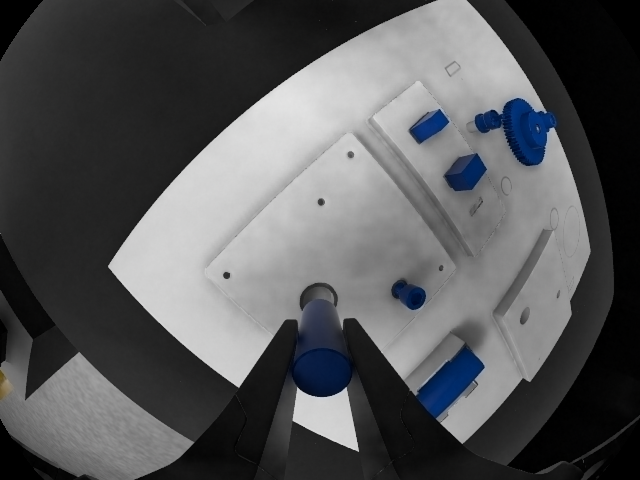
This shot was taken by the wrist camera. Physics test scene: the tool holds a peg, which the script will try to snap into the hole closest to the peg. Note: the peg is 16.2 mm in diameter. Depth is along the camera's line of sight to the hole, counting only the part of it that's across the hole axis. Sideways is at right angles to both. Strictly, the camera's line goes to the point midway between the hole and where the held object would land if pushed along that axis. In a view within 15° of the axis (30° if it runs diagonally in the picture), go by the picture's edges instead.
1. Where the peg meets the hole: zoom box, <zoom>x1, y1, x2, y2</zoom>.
<zoom>240, 260, 390, 410</zoom>
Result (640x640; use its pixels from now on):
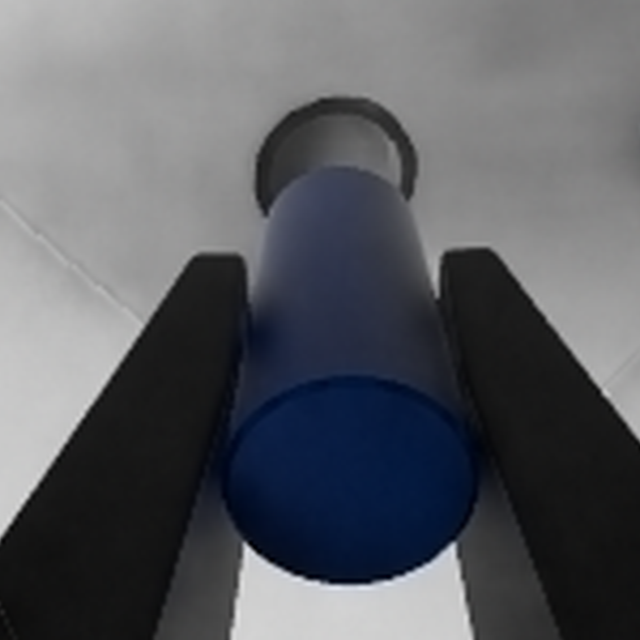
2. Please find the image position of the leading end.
(340, 238)
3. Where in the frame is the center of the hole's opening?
(336, 177)
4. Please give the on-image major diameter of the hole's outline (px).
134 px
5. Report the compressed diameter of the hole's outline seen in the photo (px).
123 px
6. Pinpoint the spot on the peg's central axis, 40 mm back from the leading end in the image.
(348, 423)
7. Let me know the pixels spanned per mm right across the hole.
7.9
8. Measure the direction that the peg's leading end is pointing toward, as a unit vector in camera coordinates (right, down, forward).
[-0.01, -0.04, 1.00]
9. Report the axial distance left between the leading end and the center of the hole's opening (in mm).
24.7 mm
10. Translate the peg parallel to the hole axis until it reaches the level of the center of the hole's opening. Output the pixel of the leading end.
(303, 162)
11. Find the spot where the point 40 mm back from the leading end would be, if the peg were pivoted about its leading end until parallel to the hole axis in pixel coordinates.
(447, 449)
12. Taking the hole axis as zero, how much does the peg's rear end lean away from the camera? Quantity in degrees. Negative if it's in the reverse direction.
-8
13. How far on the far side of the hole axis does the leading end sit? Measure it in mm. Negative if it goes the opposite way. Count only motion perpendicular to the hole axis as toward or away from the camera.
-3.9
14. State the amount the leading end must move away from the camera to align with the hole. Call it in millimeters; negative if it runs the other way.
3.9
